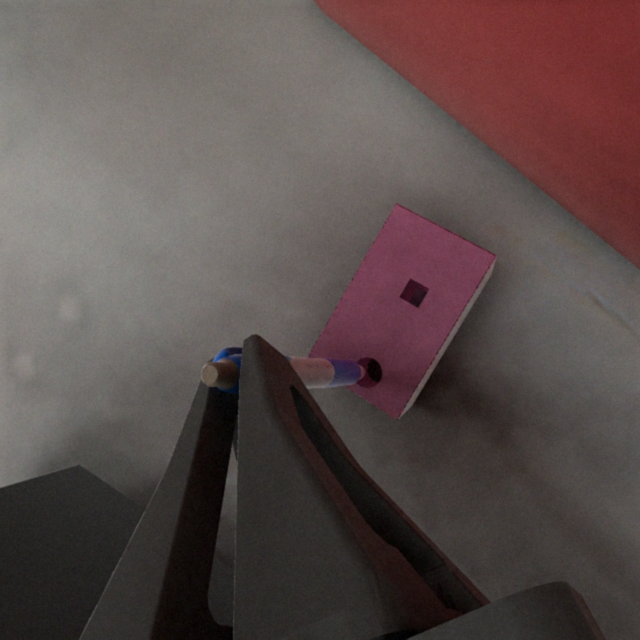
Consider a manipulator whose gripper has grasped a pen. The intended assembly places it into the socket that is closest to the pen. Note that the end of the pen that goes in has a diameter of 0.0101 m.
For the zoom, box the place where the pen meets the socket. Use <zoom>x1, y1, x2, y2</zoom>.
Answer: <zoom>310, 330, 410, 430</zoom>
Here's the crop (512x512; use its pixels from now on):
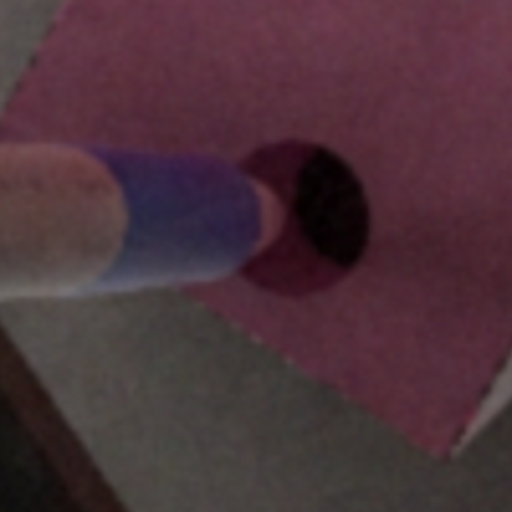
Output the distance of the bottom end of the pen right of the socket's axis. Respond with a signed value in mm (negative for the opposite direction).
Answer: -2
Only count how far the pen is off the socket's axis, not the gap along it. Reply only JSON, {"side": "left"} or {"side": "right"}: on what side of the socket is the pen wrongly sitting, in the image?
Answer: {"side": "left"}
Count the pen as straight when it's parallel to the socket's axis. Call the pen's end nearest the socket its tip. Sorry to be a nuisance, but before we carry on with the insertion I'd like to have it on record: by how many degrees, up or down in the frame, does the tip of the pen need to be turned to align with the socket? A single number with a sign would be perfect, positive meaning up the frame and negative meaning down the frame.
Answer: +3°
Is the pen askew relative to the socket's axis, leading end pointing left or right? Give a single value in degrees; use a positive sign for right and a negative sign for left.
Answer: 2
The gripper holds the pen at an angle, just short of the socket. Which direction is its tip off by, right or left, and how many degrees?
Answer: Right, 2 degrees
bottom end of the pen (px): (261, 216)
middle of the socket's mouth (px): (292, 218)
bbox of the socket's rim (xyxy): [216, 140, 369, 296]
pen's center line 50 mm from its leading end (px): (99, 216)
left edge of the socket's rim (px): (214, 217)
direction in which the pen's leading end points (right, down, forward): [0.30, 0.09, 0.95]
